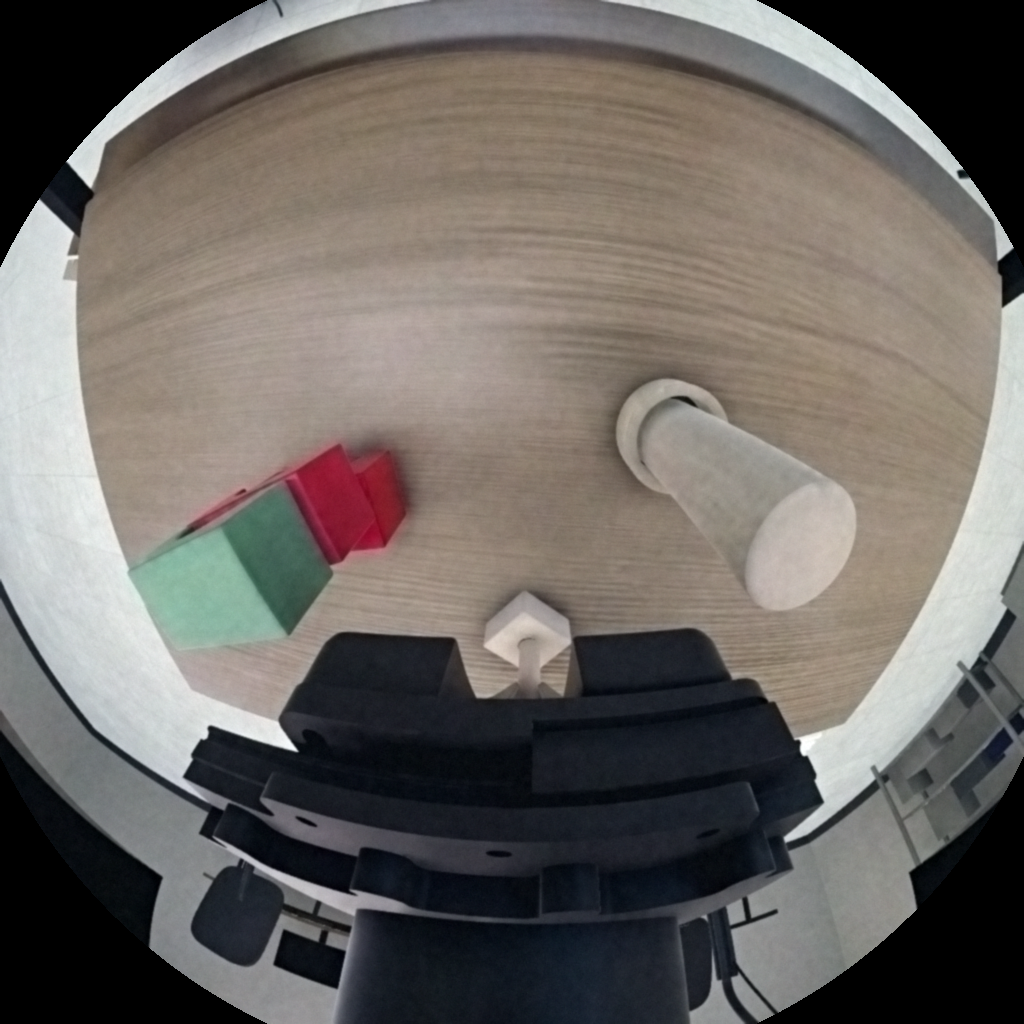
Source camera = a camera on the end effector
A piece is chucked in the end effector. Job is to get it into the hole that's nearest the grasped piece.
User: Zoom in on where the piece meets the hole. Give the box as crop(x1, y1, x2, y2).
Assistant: crop(470, 610, 570, 710)
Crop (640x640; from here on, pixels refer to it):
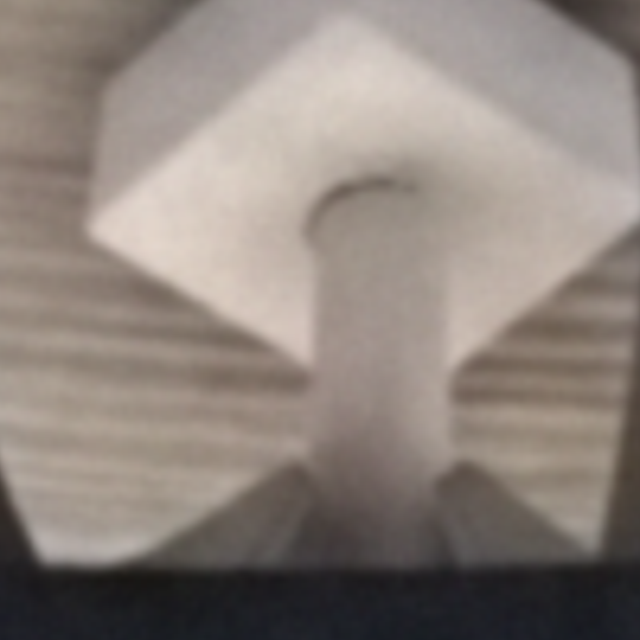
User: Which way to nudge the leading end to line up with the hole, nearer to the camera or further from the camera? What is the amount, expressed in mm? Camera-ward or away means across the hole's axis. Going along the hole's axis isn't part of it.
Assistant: Further, 4 mm
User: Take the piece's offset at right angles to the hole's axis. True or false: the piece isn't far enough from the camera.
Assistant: True
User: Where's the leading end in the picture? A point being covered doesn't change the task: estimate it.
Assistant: [380, 227]
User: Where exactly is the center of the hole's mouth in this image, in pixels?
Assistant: [374, 233]
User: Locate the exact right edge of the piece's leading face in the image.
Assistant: [446, 227]
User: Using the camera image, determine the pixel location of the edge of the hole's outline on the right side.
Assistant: [441, 233]
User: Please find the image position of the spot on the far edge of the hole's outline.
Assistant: [373, 279]
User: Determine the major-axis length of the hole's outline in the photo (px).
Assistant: 133 px
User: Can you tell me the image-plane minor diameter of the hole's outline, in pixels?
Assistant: 93 px
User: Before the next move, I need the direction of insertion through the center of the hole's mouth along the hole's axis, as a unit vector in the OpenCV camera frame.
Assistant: [0.04, -0.42, 0.91]
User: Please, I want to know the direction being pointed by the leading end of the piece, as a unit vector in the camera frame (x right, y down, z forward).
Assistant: [0.04, -0.44, 0.90]
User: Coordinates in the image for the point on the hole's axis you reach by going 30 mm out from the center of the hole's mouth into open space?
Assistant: [369, 559]
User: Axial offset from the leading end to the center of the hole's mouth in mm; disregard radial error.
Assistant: 4 mm
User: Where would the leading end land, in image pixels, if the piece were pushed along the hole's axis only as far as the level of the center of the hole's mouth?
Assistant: [381, 193]
